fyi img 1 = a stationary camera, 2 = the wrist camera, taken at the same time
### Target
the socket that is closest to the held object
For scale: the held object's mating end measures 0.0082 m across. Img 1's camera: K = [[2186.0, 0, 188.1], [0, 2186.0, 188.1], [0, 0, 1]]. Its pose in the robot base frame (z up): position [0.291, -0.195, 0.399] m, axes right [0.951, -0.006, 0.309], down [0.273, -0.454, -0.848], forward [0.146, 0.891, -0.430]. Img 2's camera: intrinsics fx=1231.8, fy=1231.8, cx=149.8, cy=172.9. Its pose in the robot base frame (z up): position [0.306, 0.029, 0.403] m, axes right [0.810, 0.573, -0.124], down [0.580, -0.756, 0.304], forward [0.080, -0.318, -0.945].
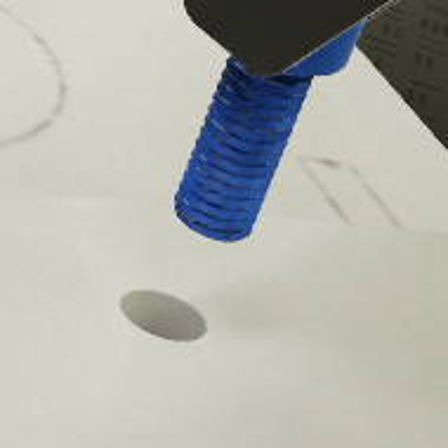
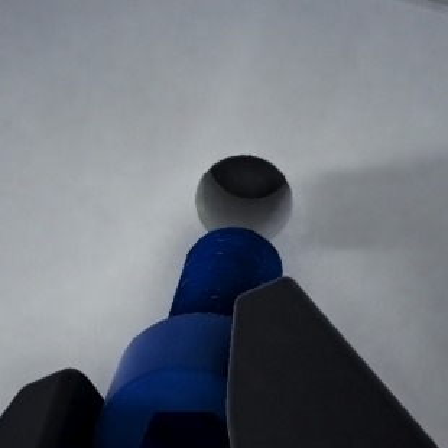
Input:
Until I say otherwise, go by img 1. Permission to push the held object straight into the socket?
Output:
Not yet. Swing the held object's back end 4 degrees away from the viewer, pivoting on its leading end. Move the held object 1.1 mm to the left and 1.2 mm away from the viewer. Then slide it straight in.
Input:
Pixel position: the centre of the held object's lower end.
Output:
[211, 216]
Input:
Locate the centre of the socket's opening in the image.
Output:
[163, 314]
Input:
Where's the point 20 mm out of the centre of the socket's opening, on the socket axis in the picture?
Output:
[227, 143]
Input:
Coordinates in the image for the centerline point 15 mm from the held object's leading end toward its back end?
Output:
[262, 87]
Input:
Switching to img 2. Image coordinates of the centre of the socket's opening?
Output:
[243, 201]
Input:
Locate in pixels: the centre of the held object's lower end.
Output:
[234, 268]
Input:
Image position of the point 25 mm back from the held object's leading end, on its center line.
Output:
[198, 429]
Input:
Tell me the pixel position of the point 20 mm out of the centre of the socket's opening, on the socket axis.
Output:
[230, 284]
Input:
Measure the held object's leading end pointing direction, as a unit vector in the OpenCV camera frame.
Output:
[0.16, -0.36, 0.92]
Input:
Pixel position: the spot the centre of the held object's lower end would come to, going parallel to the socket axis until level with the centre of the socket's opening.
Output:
[242, 218]
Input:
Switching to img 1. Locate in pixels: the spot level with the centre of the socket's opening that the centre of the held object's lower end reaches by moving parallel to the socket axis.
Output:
[172, 323]
